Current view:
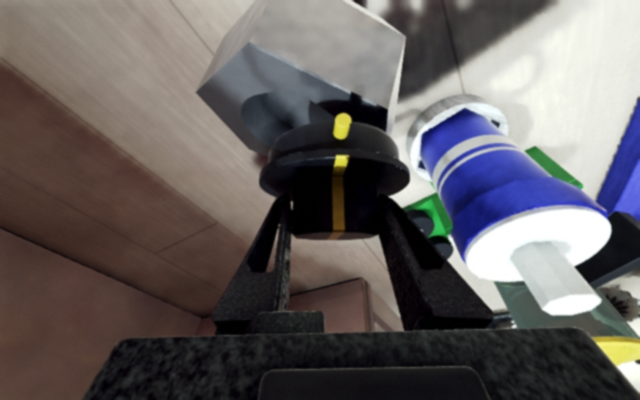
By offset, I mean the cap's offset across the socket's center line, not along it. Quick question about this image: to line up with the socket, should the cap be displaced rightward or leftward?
It should be displaced leftward.

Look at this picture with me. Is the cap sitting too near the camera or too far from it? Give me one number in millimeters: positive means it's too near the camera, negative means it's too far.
+29.8 mm

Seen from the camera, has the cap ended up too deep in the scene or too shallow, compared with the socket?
Too shallow

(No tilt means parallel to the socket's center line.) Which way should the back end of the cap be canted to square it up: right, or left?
It should be canted left.

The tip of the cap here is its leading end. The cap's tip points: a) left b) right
a
